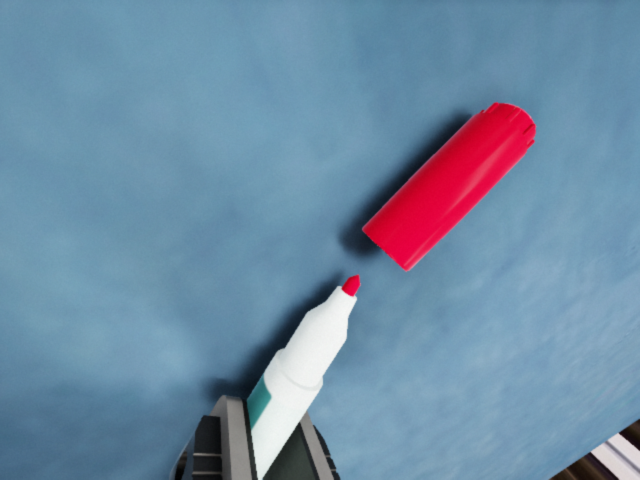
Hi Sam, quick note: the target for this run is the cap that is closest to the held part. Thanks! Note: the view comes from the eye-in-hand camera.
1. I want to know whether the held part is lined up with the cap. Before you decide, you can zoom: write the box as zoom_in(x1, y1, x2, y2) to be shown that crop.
zoom_in(300, 220, 450, 370)
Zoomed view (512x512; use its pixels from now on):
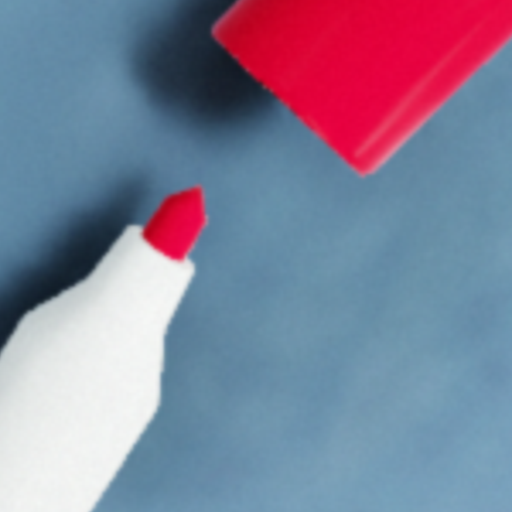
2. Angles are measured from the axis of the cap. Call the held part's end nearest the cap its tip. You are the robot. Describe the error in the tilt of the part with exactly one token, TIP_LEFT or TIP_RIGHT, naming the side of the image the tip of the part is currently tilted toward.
TIP_LEFT
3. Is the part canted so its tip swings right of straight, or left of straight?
Left
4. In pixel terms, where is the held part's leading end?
(201, 185)
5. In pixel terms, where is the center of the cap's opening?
(285, 103)
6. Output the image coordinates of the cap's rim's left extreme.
(220, 43)
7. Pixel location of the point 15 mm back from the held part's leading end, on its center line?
(111, 327)
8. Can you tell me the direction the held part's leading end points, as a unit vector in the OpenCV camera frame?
[0.52, -0.85, -0.09]
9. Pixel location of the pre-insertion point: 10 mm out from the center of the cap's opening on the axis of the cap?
(198, 190)
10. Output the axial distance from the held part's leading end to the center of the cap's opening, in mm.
10.0 mm
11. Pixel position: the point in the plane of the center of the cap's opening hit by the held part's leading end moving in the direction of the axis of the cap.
(283, 102)
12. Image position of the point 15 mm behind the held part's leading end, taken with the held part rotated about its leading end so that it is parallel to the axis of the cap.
(83, 303)
